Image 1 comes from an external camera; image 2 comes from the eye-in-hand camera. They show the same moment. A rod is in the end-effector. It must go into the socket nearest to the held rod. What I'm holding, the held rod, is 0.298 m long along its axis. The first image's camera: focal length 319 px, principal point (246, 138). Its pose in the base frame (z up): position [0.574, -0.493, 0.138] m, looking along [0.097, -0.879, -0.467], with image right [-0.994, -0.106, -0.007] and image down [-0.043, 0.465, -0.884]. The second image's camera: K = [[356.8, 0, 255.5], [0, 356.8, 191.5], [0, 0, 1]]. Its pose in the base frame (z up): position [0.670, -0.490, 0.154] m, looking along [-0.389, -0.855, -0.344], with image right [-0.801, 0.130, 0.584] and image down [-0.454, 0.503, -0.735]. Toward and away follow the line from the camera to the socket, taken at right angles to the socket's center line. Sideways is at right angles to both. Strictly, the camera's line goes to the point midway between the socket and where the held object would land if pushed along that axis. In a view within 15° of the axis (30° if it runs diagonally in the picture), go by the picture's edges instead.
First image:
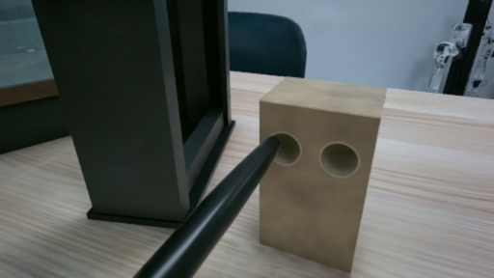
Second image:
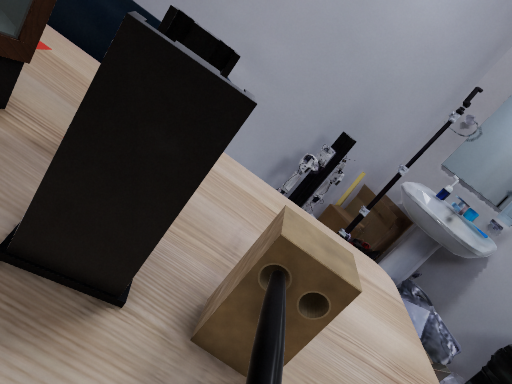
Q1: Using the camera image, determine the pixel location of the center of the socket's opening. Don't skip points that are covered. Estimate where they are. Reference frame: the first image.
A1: (283, 149)

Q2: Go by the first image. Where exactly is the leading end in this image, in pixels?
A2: (275, 141)

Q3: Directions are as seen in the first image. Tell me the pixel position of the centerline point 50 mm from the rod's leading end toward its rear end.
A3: (219, 210)

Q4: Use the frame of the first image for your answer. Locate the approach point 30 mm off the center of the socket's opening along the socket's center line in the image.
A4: (258, 184)

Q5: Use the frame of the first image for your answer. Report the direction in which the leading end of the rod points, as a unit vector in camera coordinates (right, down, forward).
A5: [0.42, -0.42, 0.80]

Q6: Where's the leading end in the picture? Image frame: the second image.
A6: (278, 274)

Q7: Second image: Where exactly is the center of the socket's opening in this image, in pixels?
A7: (274, 278)

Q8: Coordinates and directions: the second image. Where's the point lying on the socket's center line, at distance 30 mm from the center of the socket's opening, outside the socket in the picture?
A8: (268, 317)

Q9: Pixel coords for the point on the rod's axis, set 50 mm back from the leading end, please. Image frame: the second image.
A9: (267, 350)

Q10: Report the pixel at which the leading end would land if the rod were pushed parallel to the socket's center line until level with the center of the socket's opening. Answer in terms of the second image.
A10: (279, 267)

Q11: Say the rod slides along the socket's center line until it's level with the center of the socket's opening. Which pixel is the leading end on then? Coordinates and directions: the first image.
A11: (279, 135)

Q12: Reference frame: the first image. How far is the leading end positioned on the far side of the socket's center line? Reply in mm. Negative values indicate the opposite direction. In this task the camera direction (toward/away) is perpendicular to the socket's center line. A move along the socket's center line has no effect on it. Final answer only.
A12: -5

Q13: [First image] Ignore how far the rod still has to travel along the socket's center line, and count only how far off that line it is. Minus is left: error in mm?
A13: -5 mm

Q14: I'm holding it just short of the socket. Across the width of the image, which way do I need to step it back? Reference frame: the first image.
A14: To the right.

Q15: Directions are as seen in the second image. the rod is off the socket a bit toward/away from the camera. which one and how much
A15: toward, 7 mm

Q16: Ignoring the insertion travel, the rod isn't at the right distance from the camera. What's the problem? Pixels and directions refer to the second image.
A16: It's too close to the camera.
